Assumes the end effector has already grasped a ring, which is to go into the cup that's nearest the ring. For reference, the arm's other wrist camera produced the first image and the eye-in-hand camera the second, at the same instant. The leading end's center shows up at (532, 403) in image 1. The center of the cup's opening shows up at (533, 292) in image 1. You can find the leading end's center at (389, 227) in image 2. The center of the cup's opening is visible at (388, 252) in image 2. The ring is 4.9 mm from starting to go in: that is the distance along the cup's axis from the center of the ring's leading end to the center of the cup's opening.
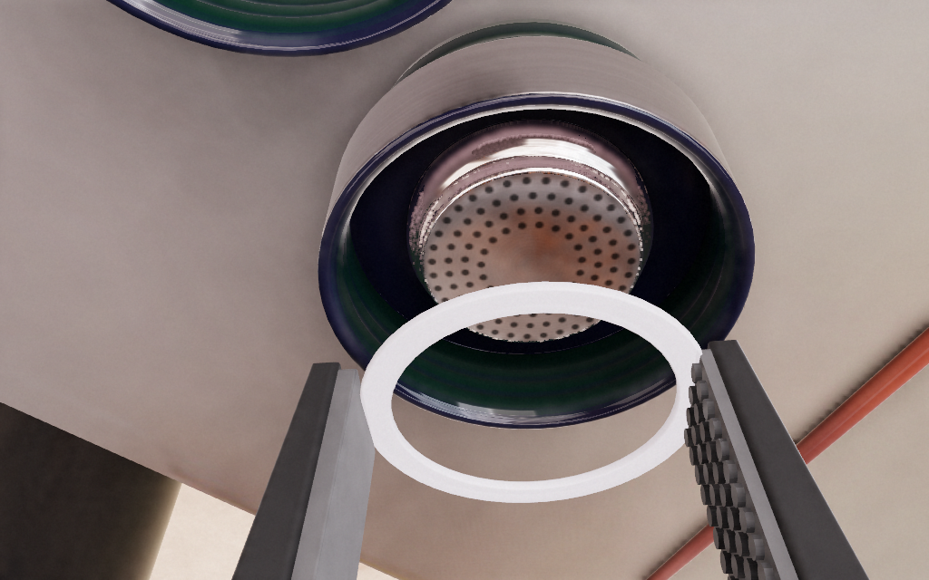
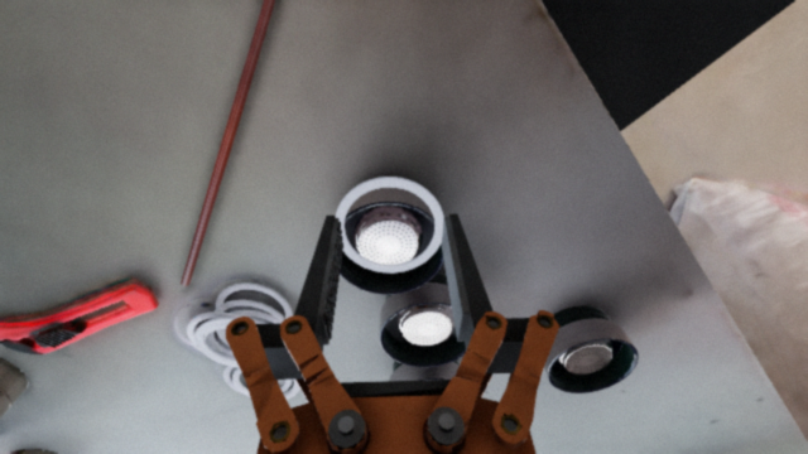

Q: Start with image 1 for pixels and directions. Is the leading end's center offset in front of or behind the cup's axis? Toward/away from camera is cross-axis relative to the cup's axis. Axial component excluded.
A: behind
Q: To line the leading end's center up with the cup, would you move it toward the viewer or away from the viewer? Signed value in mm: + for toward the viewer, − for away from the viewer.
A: 20.8
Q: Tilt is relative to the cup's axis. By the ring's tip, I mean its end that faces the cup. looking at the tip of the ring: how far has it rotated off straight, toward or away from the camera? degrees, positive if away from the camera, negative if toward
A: -4°
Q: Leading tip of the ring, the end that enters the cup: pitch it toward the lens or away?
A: Away
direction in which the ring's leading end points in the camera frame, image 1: [-0.02, -0.70, 0.71]
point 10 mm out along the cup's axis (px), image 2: (388, 263)
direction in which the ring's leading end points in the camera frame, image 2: [-0.02, -0.50, 0.87]
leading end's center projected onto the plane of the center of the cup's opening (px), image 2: (389, 222)
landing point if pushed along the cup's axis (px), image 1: (531, 382)
